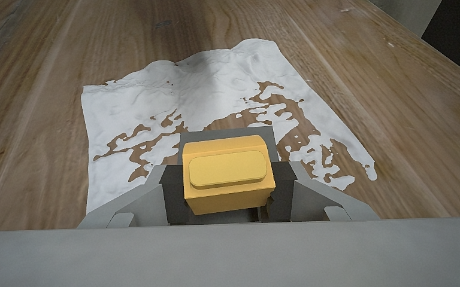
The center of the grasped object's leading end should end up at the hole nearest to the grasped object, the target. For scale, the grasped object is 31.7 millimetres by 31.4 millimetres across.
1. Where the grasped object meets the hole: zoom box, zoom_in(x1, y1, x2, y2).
zoom_in(150, 100, 330, 280)
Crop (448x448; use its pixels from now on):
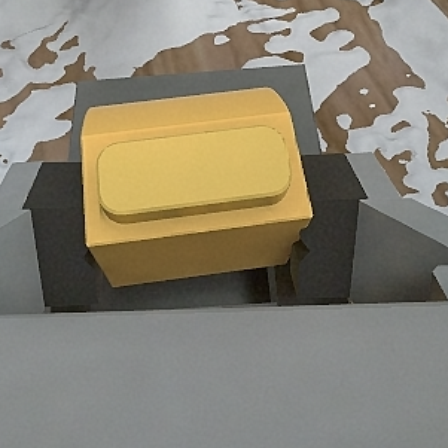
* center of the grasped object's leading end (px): (189, 193)
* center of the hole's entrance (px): (181, 223)
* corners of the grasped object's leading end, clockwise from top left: (101, 129), (256, 111), (286, 264), (111, 287)
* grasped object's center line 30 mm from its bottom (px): (187, 125)
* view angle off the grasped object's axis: 19 degrees
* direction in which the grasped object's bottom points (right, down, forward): [0.00, 0.46, 0.89]
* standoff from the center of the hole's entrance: 4 mm
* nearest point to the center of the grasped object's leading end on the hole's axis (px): (179, 213)
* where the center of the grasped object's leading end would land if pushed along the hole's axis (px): (190, 203)

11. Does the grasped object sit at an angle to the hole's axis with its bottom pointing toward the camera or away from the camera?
away

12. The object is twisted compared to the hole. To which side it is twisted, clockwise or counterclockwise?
Counterclockwise

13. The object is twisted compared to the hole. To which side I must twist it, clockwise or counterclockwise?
Clockwise

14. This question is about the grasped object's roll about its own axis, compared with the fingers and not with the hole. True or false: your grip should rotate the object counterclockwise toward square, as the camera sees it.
False

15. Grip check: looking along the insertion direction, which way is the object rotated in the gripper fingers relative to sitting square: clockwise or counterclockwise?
Counterclockwise

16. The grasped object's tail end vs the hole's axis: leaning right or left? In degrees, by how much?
right, 2 degrees

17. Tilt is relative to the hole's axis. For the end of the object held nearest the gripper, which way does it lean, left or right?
right

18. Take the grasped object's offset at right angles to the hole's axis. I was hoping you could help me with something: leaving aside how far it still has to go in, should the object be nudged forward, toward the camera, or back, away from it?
forward

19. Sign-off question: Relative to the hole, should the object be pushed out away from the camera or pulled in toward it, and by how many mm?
In toward the camera, 4 mm
